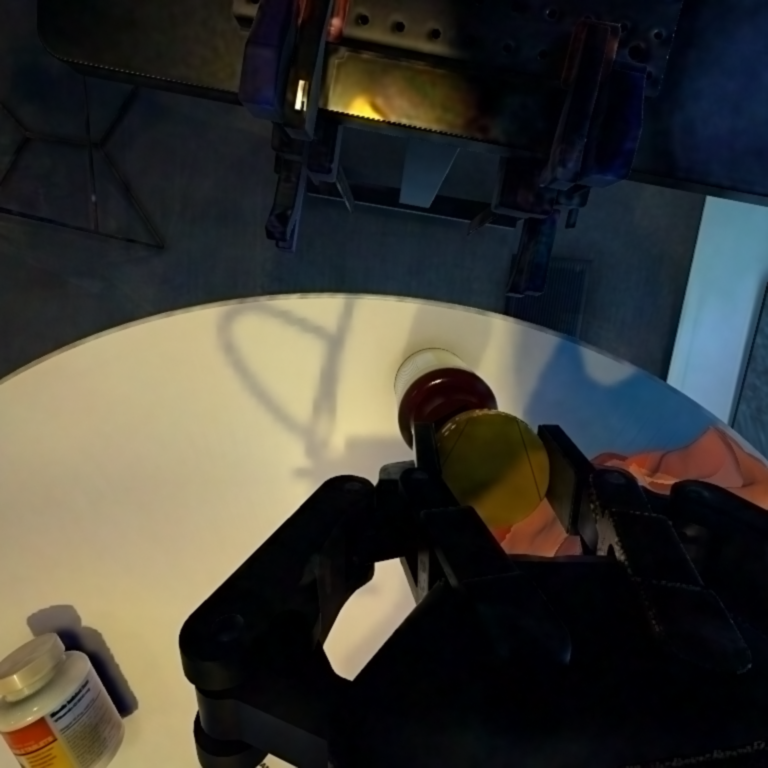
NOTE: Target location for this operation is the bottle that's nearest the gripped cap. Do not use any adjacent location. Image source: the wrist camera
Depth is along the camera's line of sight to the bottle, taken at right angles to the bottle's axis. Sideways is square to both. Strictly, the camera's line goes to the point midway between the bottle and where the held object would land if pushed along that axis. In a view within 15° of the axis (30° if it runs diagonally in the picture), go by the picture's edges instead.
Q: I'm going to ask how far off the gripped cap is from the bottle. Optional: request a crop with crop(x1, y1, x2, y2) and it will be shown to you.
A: crop(390, 350, 600, 560)
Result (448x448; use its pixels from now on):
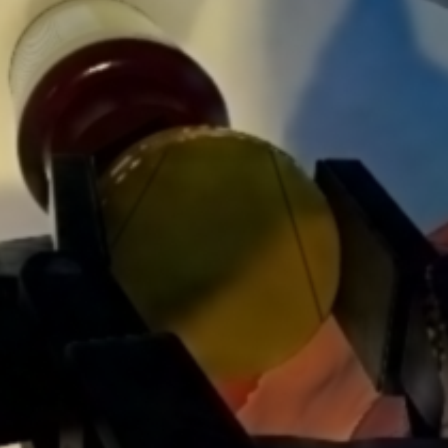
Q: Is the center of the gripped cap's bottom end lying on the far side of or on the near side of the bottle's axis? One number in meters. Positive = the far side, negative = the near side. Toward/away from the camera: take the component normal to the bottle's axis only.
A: 0.0027
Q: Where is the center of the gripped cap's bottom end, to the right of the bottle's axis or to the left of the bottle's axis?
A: Right
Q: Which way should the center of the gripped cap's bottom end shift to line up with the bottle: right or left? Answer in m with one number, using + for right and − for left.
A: -0.0038
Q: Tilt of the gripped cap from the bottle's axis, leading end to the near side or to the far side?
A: Far side
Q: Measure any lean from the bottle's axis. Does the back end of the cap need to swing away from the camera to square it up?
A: Yes
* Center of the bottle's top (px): (143, 182)
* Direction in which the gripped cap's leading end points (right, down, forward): [0.01, -0.04, 1.00]
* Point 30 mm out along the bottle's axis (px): (171, 238)
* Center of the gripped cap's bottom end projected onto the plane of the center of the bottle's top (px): (165, 184)
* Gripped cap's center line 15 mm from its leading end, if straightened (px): (217, 275)
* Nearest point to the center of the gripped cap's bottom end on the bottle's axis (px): (170, 236)
